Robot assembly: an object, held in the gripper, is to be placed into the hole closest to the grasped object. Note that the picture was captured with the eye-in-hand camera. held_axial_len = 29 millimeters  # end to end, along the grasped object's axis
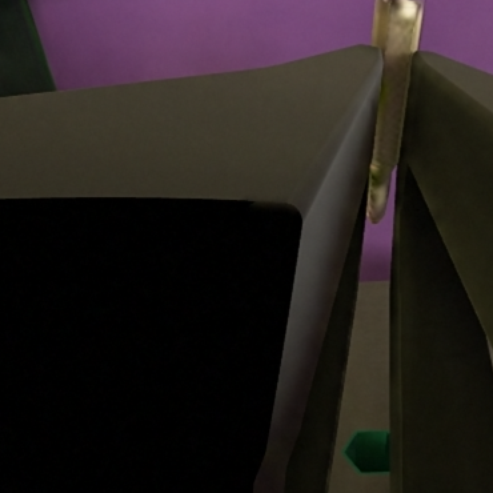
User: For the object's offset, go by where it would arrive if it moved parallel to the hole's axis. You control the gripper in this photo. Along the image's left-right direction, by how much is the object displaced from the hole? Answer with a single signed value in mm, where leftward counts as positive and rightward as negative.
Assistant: +2.7 mm
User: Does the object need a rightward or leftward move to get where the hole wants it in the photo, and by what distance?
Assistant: Rightward, 2.7 mm
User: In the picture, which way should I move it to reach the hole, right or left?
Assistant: right
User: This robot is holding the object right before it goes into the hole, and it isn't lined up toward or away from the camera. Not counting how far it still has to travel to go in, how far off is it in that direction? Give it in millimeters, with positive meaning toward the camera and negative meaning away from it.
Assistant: -2.9 mm
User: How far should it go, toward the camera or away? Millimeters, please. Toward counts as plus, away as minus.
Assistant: +2.9 mm
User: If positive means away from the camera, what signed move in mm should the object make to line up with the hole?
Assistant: -2.9 mm
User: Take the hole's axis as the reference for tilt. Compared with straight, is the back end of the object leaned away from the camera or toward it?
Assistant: Toward the camera
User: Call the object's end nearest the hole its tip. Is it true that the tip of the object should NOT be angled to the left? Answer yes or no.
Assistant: yes
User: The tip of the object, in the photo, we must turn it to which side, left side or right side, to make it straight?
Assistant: right
